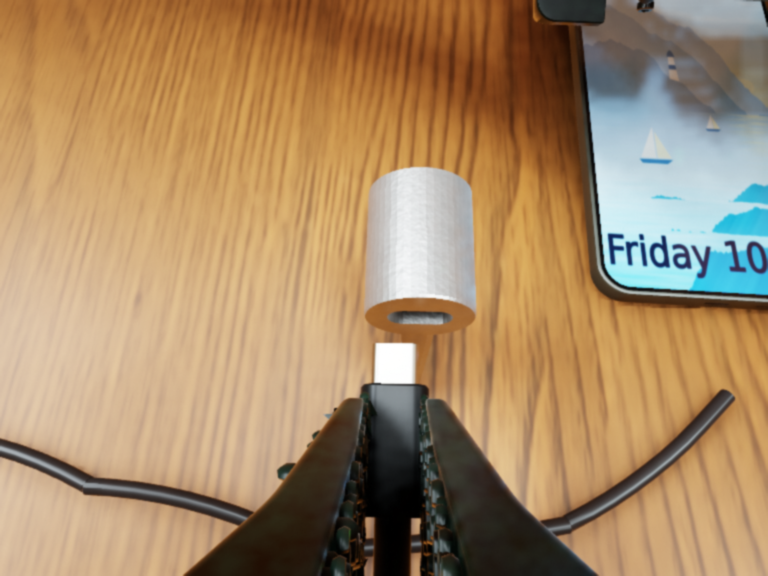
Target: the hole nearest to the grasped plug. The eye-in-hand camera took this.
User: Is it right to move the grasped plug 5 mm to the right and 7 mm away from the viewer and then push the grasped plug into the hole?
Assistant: Not yet. Swing the grasped plug's back end 4 degrees toward the viewer, pivoting on its leading end. Then make that move, and slide it straight in.
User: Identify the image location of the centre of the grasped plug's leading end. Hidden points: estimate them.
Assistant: x=395, y=344
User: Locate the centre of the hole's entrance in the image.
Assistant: x=419, y=317
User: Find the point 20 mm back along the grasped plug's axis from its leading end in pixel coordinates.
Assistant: x=393, y=460
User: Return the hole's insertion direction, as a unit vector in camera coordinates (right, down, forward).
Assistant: [0.02, -0.92, 0.39]
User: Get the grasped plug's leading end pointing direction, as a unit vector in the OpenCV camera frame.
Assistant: [0.02, -0.95, 0.32]
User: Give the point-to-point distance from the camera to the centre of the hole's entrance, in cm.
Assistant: 11.7 cm
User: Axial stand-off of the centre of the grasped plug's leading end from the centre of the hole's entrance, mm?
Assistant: 8 mm
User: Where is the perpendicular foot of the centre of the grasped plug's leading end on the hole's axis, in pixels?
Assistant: x=419, y=356
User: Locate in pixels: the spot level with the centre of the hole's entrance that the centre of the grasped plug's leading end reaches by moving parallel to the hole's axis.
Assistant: x=396, y=304
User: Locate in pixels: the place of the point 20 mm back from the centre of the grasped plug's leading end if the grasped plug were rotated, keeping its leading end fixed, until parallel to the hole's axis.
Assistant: x=393, y=459
